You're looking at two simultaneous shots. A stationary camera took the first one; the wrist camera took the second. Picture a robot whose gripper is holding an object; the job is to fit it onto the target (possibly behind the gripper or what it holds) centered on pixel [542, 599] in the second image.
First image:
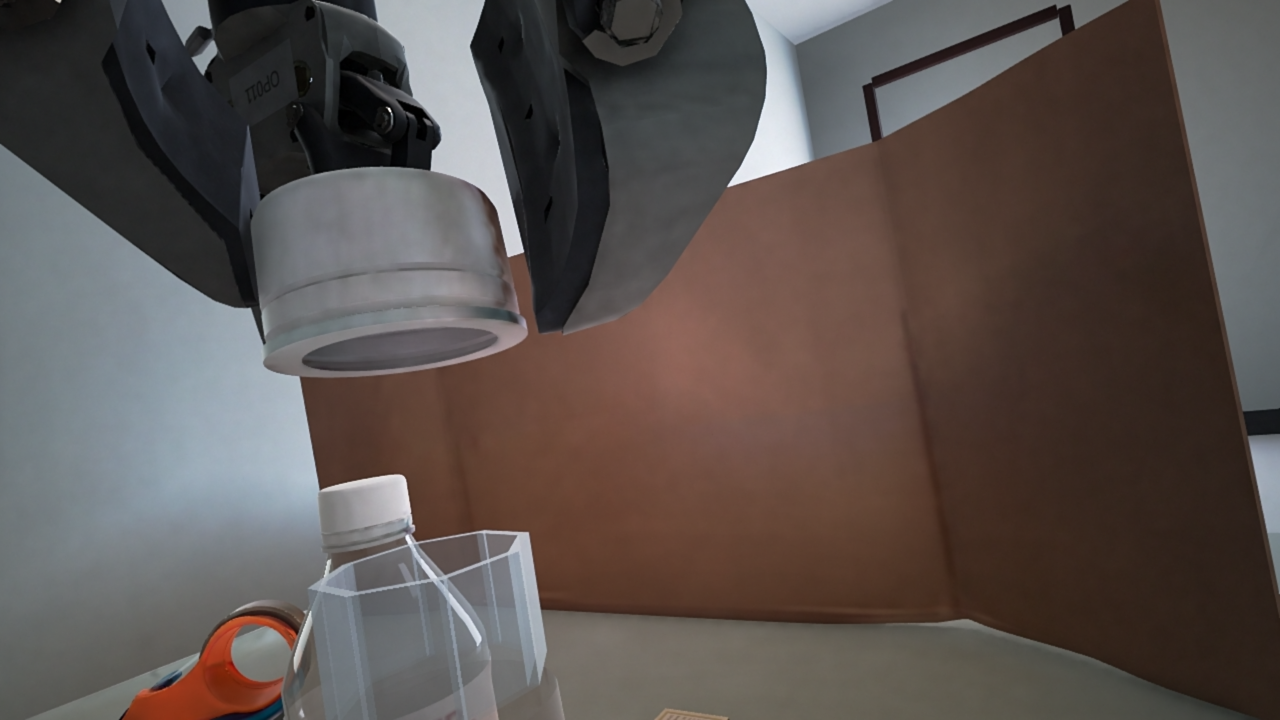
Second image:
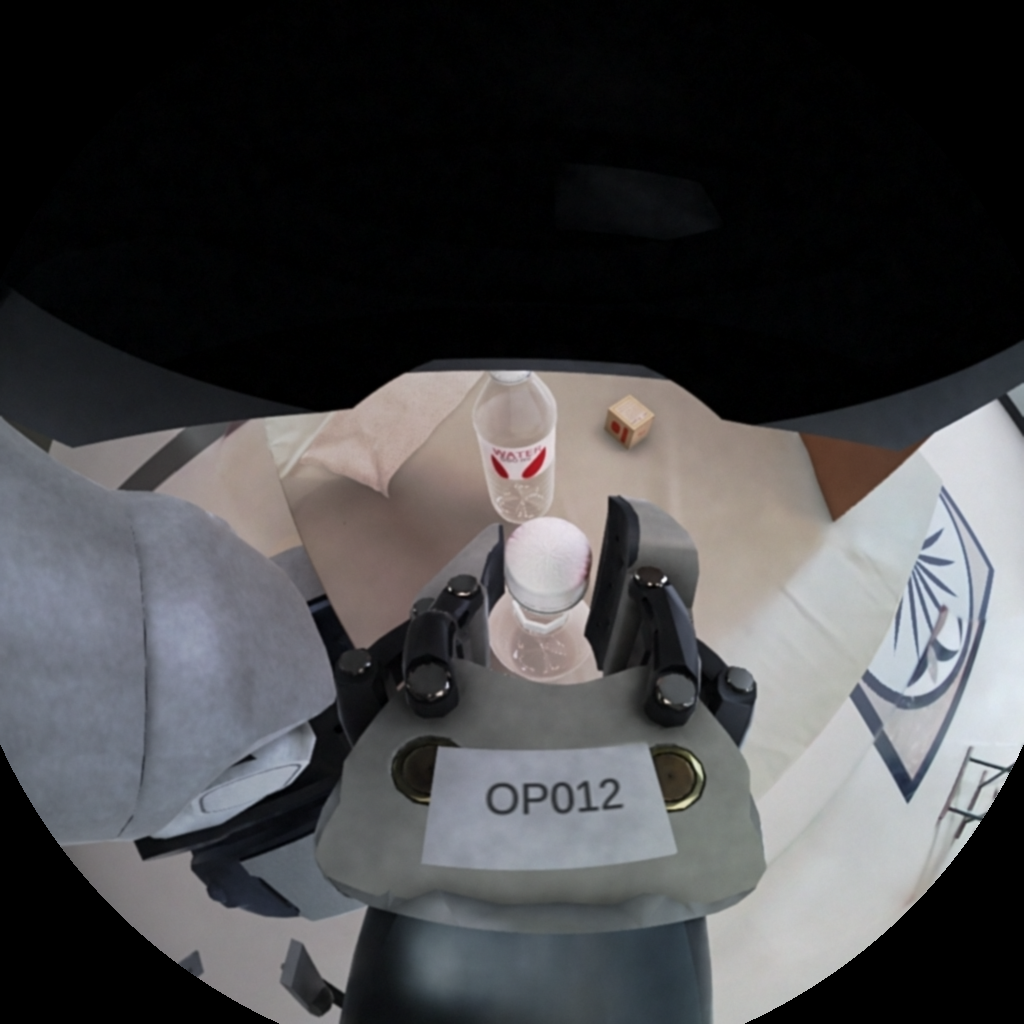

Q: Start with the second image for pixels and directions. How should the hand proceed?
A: Tilt the object's tail end 6 degrees toward the bottom of the picture, pivoting on its bottom. Shift the object 1.1 mm left and 2.8 mm toward the bottom of the picture. Then push it straight on.
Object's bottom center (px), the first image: (404, 351)
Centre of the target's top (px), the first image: (426, 558)
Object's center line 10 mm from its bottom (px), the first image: (394, 280)
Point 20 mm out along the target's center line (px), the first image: (403, 405)
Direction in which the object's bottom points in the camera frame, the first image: [0.19, 0.97, -0.13]
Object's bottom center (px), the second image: (547, 575)
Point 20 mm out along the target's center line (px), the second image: (544, 587)
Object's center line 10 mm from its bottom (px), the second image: (548, 564)
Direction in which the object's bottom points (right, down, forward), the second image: [0.04, 0.54, 0.84]
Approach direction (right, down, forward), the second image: [0.05, 0.45, 0.89]
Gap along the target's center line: 27.3 mm
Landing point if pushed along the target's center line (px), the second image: (545, 593)
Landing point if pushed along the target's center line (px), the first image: (434, 551)
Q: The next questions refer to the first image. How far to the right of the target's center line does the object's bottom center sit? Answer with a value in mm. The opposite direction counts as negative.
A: 1.1
